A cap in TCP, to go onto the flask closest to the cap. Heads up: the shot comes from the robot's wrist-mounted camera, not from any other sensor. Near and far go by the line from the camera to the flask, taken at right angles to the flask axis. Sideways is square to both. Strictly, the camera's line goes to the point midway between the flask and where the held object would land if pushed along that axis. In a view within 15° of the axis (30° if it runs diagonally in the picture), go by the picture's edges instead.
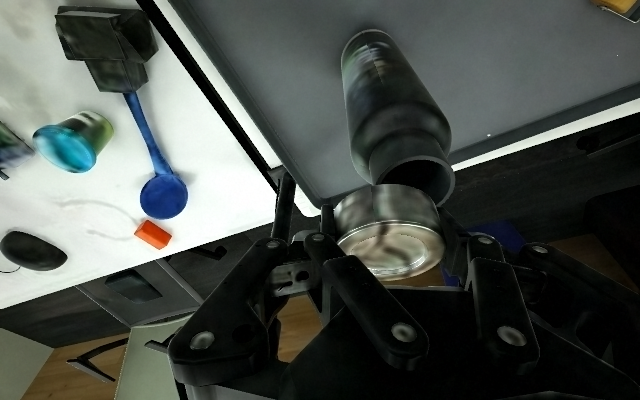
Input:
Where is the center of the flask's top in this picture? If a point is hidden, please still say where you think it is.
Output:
[414, 189]

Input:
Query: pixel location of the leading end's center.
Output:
[382, 219]

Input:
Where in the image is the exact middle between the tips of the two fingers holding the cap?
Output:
[378, 217]

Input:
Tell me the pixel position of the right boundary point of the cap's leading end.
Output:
[436, 208]

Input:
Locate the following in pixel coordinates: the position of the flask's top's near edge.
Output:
[406, 157]

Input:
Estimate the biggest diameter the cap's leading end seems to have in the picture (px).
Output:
105 px

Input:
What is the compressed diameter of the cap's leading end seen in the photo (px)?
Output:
63 px

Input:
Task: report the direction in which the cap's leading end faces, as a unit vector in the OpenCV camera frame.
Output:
[0.03, -0.75, 0.66]

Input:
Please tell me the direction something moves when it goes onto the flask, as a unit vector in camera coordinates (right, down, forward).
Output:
[0.02, -0.66, 0.75]

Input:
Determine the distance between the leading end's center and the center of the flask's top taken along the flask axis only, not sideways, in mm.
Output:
24.3 mm

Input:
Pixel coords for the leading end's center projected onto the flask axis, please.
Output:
[424, 217]

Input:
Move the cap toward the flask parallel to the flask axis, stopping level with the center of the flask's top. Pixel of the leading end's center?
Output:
[376, 190]

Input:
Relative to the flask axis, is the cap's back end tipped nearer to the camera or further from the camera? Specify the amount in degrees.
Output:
Further, 6°

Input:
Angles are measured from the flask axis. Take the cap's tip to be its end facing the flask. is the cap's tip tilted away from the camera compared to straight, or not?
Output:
no

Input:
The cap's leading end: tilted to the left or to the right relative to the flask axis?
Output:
Right

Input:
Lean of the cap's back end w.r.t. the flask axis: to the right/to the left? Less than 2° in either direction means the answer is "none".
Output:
Left

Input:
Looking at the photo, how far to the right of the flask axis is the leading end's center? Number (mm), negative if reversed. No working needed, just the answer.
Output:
-21.4

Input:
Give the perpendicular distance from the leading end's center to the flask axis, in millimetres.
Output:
22.4 mm
